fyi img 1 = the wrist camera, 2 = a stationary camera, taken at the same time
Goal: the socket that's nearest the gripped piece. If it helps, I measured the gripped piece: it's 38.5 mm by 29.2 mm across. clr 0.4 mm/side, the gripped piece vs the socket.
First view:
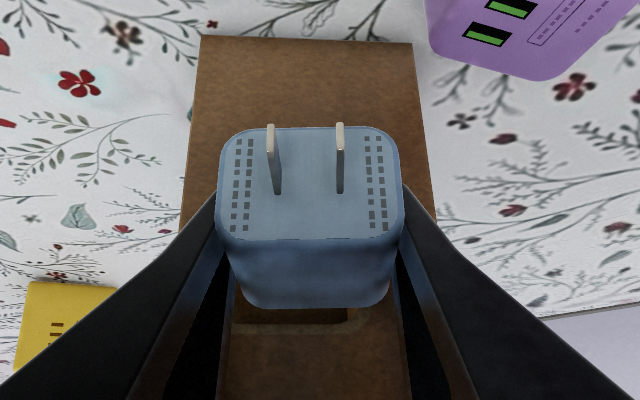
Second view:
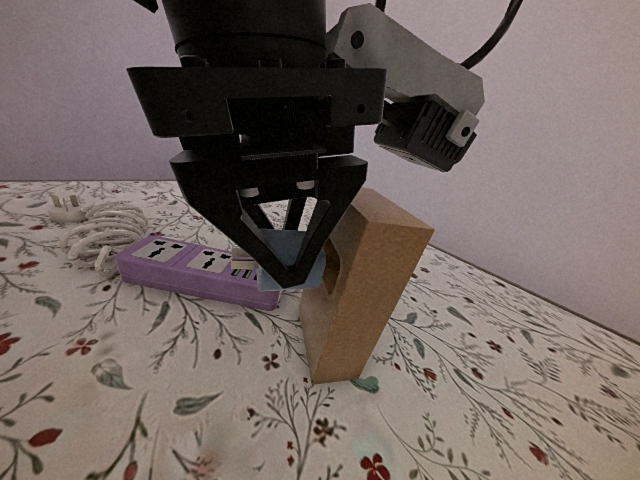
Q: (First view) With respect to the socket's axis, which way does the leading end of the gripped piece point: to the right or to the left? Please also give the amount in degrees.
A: Right, 6°
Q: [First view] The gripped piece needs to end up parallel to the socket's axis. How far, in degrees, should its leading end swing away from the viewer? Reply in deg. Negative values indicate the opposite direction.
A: -1
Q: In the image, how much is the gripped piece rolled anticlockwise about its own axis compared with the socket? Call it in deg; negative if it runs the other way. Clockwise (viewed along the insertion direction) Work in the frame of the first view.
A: -1
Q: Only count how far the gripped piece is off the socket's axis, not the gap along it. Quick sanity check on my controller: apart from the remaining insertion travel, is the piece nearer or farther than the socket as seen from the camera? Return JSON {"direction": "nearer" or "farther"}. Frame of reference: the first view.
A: {"direction": "farther"}
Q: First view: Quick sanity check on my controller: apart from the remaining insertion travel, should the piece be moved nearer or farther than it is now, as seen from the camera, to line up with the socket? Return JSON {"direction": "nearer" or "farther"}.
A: {"direction": "nearer"}
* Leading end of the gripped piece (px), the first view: [314, 257]
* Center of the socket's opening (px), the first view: [288, 271]
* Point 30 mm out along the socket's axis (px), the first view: [291, 221]
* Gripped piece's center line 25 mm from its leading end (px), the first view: [311, 213]
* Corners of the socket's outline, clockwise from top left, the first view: [220, 222], [355, 224], [361, 324], [212, 324]
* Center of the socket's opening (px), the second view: [328, 263]
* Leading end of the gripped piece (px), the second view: [315, 258]
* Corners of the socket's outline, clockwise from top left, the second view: [326, 231], [342, 262], [330, 300], [317, 264]
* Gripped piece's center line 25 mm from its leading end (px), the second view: [280, 258]
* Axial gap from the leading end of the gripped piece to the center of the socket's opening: 7.7 mm
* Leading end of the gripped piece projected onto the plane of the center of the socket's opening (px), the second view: [325, 259]
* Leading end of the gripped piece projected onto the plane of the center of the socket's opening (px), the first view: [313, 268]
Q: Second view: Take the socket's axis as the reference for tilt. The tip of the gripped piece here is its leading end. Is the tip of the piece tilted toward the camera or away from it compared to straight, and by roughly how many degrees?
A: Away from the camera, 5°
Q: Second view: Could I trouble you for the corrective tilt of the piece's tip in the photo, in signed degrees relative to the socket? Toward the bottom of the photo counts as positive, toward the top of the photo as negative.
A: +3°
